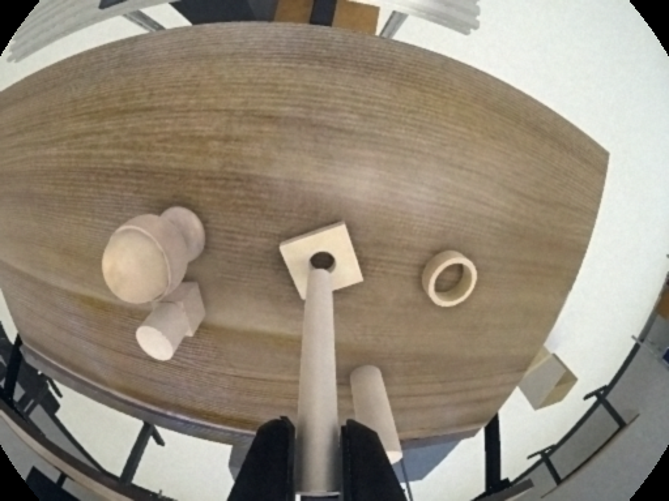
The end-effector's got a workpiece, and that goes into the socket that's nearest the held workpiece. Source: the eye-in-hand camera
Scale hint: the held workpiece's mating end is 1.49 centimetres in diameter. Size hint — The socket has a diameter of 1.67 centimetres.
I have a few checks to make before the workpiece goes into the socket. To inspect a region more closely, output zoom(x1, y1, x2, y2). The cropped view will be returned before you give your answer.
zoom(250, 210, 390, 350)
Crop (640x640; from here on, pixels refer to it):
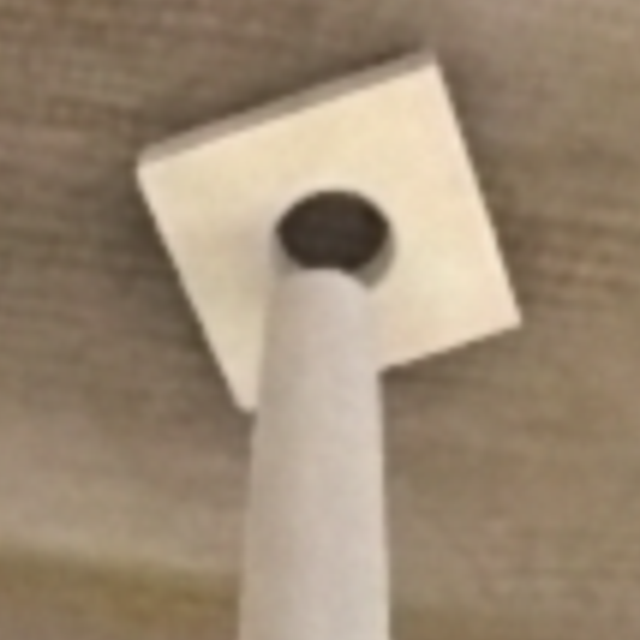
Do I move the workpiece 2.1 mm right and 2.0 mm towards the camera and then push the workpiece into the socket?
Not yet. Swing the workpiece's rear end 9.4 degrees towards the camera, pivoting on its leading end. Then make that move, and guide it straight in.
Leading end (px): (320, 314)
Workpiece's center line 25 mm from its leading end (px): (320, 441)
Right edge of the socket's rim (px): (393, 245)
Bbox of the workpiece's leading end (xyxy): [263, 267, 376, 358]
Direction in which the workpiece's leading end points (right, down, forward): [-0.05, -0.51, 0.86]
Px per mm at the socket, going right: 6.9
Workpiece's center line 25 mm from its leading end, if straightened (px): (321, 413)
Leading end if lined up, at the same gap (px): (335, 300)
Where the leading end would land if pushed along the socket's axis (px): (319, 259)
